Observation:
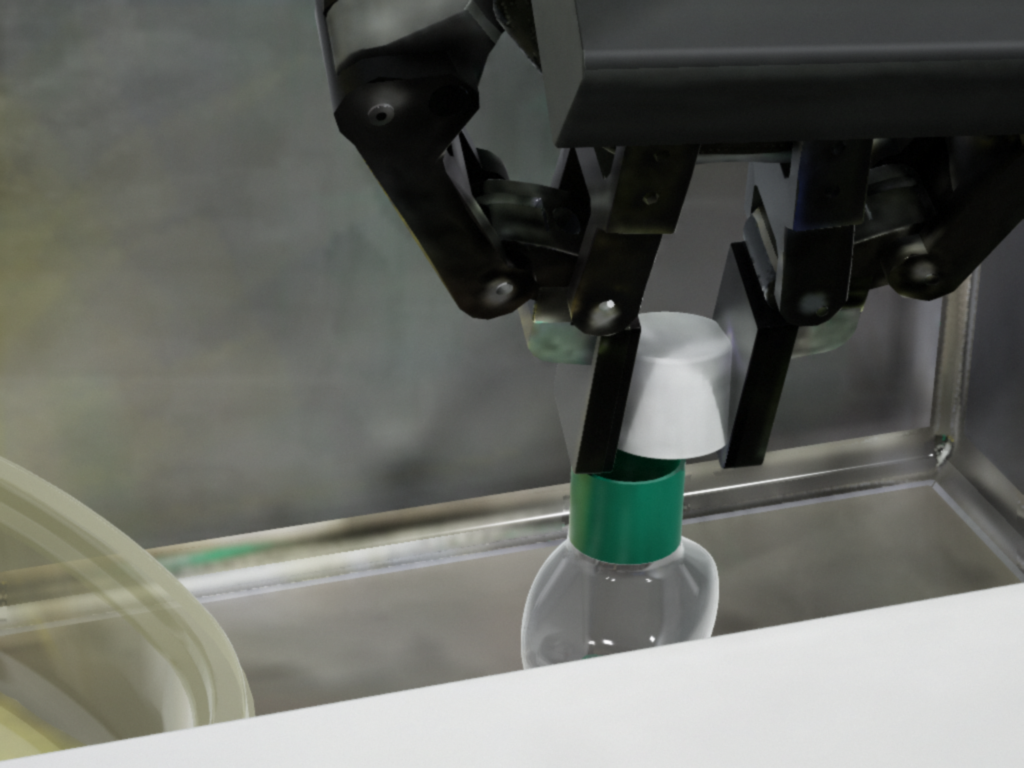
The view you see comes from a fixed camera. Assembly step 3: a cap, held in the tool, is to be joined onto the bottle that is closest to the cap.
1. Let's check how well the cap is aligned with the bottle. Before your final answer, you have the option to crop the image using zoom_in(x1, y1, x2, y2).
zoom_in(490, 230, 790, 530)
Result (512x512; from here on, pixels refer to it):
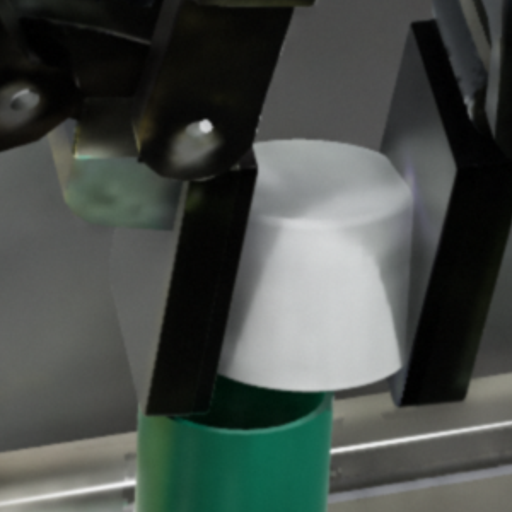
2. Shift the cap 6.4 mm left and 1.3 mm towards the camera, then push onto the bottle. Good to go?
Not yet. Swing the cap's top 4° towards the camera, pivoting on its lower end. Then make that move, and push it straight on.
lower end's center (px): [300, 346]
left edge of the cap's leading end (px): [189, 341]
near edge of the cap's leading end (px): [298, 392]
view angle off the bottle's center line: 61°
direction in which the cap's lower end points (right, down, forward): [-0.02, 0.92, 0.40]
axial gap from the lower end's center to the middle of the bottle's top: 4.4 mm
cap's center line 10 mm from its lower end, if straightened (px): [305, 260]
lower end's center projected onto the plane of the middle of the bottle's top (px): [298, 383]
